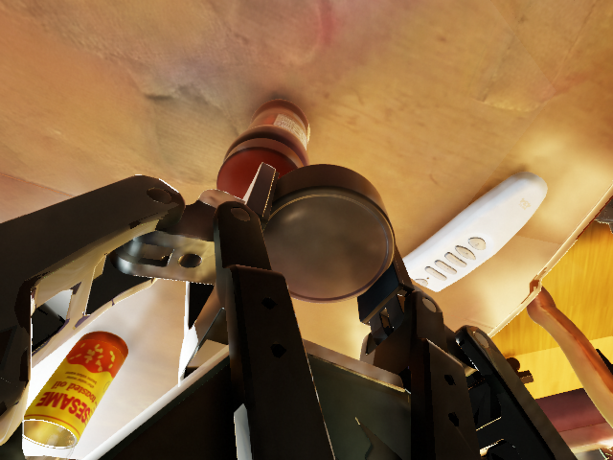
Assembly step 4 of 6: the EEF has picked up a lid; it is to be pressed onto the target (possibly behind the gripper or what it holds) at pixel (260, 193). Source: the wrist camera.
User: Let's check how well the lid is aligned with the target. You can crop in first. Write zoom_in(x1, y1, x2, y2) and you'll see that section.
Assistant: zoom_in(200, 0, 570, 370)
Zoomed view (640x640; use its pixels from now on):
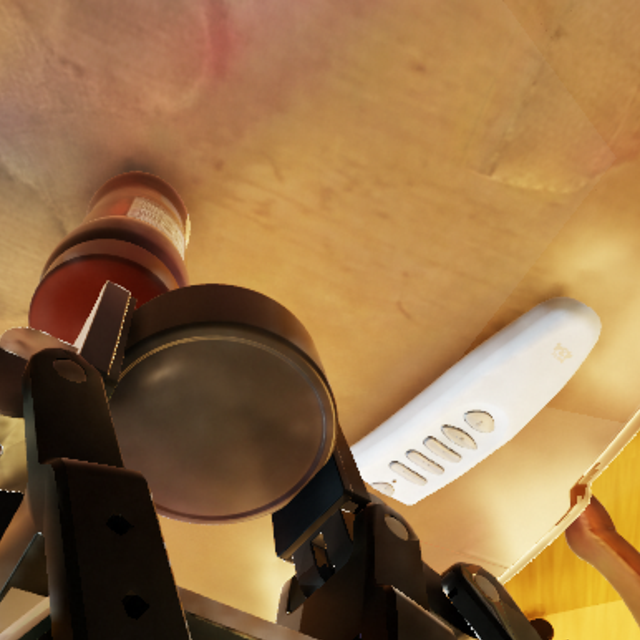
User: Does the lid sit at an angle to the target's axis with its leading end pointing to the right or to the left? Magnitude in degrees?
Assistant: 1.1° right
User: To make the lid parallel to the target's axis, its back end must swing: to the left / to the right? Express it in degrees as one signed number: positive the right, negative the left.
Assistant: 1.1
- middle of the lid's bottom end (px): (210, 387)
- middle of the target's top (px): (105, 334)
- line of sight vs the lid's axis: 32.6°
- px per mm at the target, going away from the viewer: 3.4
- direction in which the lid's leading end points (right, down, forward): [0.03, -0.55, 0.83]
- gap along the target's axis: 0.0225 m
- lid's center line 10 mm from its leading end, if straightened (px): (212, 411)
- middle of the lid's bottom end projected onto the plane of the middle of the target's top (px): (207, 342)
